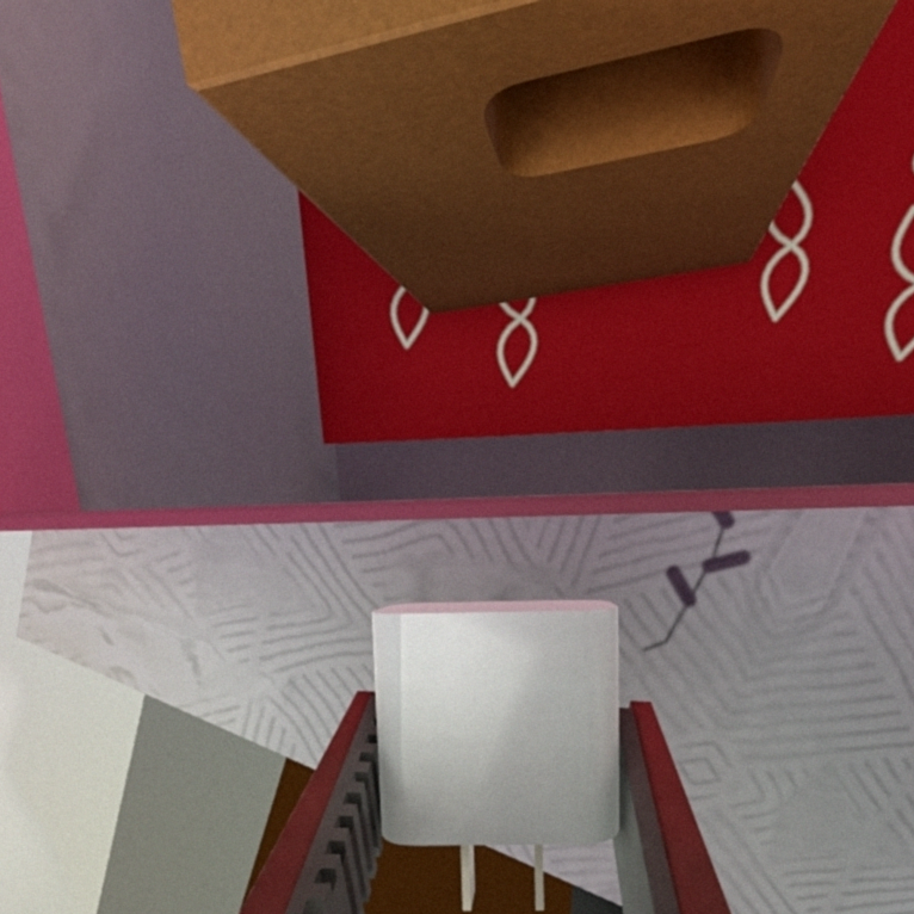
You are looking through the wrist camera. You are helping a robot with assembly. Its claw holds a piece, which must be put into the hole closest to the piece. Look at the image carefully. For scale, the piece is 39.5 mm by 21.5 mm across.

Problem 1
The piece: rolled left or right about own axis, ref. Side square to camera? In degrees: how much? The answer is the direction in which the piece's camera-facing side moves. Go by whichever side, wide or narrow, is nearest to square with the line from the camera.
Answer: 4 deg left
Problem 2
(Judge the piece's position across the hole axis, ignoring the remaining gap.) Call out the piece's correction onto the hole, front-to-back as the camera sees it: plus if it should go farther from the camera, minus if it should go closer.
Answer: +3.8 mm
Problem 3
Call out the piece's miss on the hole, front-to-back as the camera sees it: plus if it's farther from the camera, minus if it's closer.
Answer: -3.8 mm
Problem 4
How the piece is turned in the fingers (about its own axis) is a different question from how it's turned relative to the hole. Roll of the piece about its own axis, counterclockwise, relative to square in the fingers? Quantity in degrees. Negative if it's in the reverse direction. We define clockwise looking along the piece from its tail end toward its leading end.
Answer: 1
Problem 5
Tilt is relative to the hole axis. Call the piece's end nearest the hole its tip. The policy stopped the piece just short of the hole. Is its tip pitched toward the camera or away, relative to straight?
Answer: Its tip is pitched away from the camera.
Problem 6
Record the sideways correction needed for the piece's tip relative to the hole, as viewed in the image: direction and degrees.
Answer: Left, 4°
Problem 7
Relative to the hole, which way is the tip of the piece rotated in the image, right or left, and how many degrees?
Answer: Right, 4 degrees
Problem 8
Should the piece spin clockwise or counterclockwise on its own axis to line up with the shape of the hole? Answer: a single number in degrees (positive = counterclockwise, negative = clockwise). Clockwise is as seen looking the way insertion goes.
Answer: 9
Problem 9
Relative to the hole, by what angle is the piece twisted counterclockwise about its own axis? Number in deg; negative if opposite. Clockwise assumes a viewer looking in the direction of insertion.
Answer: -9
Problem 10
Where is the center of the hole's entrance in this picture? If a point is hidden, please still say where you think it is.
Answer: (625, 114)
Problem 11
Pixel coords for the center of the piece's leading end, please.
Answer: (496, 606)
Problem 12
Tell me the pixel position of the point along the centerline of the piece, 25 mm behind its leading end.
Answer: (500, 749)
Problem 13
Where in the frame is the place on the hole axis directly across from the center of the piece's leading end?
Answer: (650, 589)
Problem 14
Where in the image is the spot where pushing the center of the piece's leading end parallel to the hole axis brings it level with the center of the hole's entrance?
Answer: (445, 125)
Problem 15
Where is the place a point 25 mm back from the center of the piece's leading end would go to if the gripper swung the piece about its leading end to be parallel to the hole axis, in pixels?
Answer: (511, 743)
